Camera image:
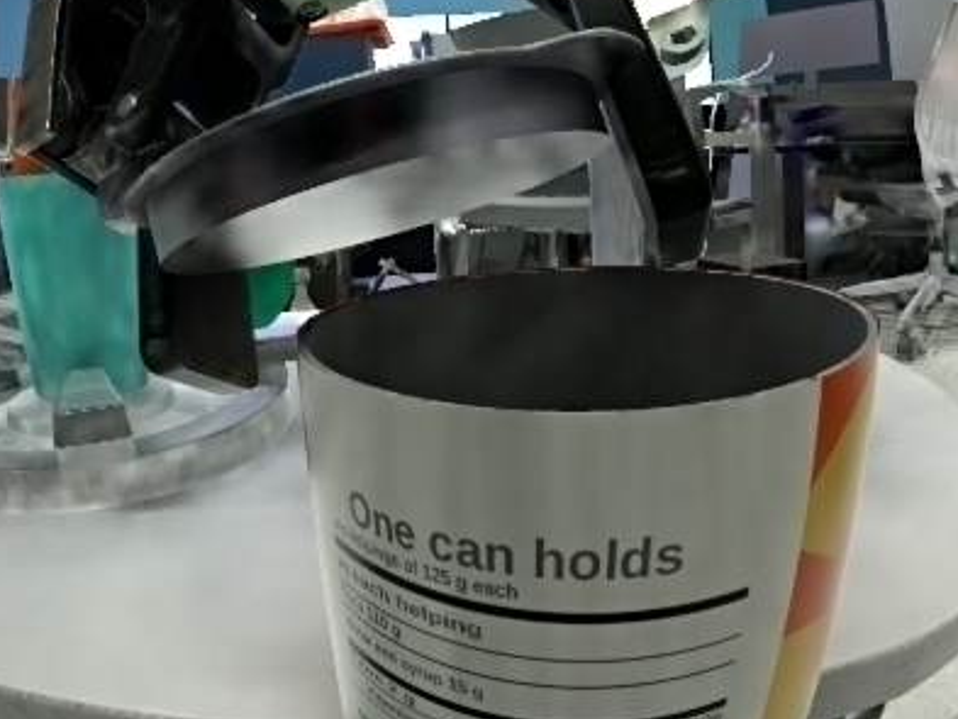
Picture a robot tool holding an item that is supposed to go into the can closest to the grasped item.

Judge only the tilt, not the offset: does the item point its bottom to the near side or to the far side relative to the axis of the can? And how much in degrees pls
9° to the near side
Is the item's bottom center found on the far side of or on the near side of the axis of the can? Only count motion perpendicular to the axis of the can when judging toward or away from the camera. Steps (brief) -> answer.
Bottom at x=388, y=211, can at x=587, y=315
Gap along the axis ≈ 11.8 mm
Pushed straight in, it lands at x=393, y=300
Its miss has a component of 24.8 px to the far side
Scale that way ≈ 1.65 px/mm
Offset = 24.8 / 1.65 = 15.0 mm
=> Far side
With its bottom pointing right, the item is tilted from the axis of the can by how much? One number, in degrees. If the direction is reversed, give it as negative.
14
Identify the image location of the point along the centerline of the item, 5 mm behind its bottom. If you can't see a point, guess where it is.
x=377, y=175
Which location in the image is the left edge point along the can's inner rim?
x=312, y=327
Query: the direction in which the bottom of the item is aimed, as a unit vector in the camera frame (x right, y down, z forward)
[0.28, 0.96, -0.09]
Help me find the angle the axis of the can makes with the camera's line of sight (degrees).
77
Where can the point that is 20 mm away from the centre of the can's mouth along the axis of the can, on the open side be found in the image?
x=580, y=133
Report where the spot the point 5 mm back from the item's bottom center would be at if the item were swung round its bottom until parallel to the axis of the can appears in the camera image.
x=385, y=173
